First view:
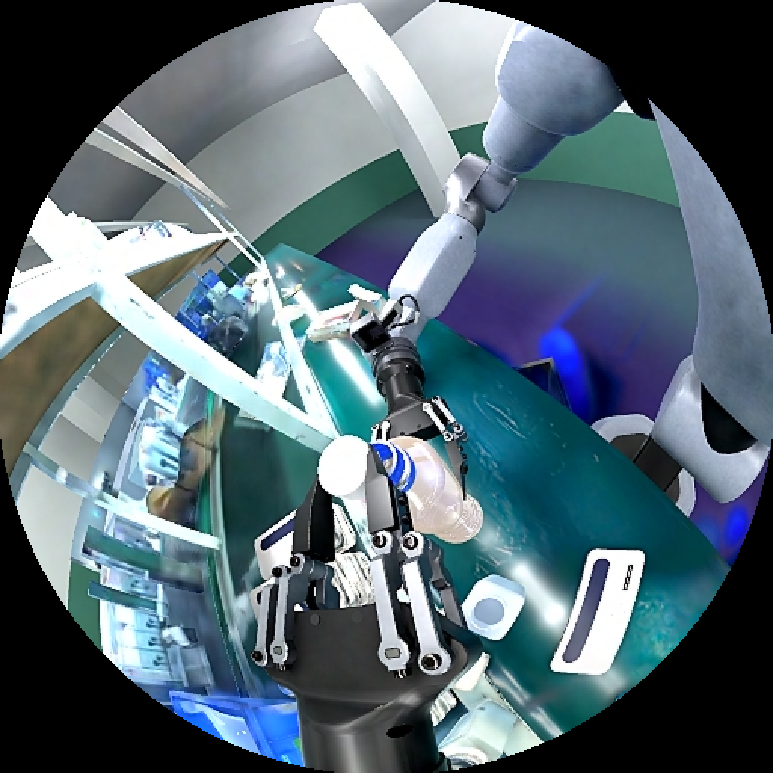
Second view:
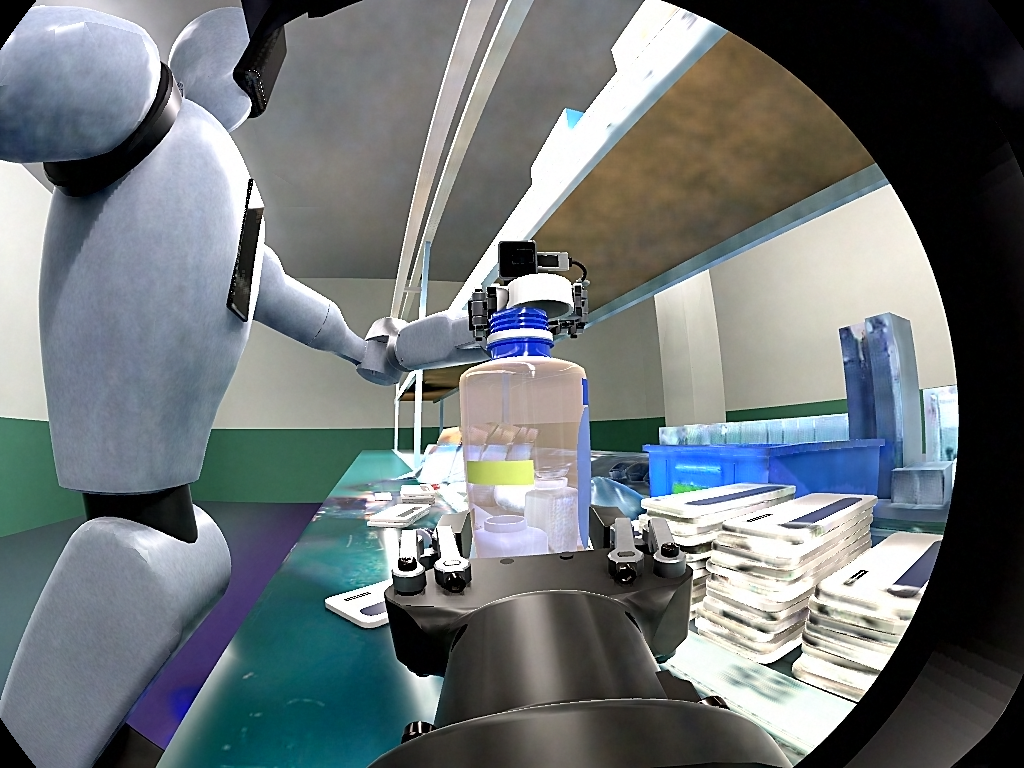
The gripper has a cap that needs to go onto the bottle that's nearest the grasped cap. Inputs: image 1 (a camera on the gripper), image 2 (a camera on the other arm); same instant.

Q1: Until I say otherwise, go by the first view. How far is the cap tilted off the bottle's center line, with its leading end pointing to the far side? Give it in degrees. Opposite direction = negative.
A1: 3
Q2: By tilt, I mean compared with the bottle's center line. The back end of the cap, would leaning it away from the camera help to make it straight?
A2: Yes
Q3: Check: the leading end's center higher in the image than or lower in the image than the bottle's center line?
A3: lower
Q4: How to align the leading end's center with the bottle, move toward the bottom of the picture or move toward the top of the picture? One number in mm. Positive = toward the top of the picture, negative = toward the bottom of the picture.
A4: 10.7
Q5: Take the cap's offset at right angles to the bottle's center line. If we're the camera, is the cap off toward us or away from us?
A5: away from us
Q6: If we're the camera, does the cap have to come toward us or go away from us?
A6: toward us
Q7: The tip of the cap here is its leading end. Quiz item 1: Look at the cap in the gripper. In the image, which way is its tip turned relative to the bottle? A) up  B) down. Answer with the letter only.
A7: A
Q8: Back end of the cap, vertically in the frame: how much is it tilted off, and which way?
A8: 3°, down
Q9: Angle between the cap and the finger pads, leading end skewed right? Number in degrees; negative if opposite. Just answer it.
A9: 0
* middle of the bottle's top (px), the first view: (373, 462)
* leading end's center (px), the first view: (355, 471)
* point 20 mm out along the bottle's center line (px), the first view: (355, 449)
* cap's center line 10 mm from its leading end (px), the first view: (346, 466)
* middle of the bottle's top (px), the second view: (518, 315)
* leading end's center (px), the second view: (540, 312)
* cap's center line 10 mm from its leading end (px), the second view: (539, 295)
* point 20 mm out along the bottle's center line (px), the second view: (517, 280)
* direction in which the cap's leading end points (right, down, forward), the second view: [0.04, 0.98, -0.18]
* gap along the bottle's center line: 2.0 mm
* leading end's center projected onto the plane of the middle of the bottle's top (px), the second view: (540, 315)
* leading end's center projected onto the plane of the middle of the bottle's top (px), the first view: (357, 472)
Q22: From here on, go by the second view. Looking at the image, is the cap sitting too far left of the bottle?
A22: No
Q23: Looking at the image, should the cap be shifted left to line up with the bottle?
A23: Yes
